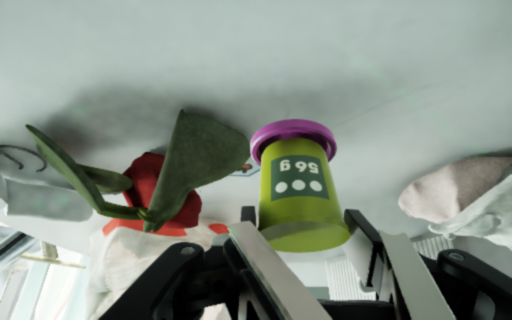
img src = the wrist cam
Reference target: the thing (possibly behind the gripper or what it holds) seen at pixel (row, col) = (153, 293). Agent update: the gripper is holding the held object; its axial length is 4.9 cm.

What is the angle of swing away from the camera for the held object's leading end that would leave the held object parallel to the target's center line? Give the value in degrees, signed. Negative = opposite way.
-2
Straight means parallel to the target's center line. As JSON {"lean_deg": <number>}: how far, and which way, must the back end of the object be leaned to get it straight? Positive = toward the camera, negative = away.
{"lean_deg": -2}
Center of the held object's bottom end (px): [293, 156]
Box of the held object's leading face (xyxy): [261, 136, 325, 172]
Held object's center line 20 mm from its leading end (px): [295, 186]
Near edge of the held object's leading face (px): [292, 137]
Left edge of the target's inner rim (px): [256, 155]
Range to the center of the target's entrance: 18.6 cm
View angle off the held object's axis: 57°
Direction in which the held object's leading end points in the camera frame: [0.01, -0.84, 0.54]
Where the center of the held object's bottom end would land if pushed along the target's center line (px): [293, 154]
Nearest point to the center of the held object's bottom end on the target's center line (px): [293, 155]
